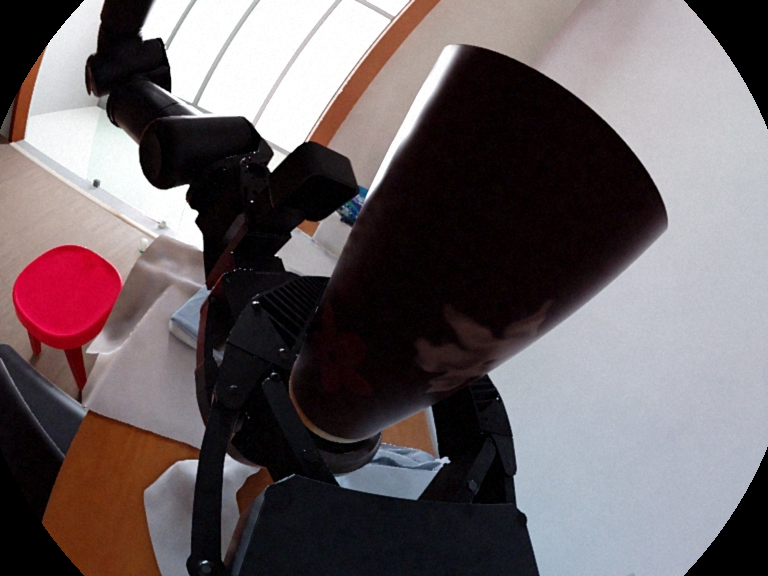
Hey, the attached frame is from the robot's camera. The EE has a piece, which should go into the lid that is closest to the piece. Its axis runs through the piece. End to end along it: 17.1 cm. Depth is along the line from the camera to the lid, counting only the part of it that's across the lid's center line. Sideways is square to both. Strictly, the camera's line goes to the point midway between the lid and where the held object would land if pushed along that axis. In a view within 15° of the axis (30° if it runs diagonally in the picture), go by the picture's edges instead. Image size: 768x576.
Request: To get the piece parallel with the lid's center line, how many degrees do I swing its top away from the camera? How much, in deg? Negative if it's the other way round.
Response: 13

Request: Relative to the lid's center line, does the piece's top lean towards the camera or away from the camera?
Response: Towards

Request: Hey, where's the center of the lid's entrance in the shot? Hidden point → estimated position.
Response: (330, 403)

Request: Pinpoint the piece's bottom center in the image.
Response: (339, 393)

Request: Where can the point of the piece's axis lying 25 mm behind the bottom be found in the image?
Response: (355, 376)

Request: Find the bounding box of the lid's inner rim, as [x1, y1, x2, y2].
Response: [278, 360, 376, 453]

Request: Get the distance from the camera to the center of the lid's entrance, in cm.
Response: 19.0 cm

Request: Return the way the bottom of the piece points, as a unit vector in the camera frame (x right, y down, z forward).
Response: [-0.47, 0.66, 0.59]

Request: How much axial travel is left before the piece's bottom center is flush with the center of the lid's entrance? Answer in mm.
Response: 12.7 mm

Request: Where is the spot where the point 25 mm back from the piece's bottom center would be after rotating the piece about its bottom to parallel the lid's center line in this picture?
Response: (360, 370)

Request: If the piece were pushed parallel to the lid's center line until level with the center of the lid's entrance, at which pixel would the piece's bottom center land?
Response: (330, 403)
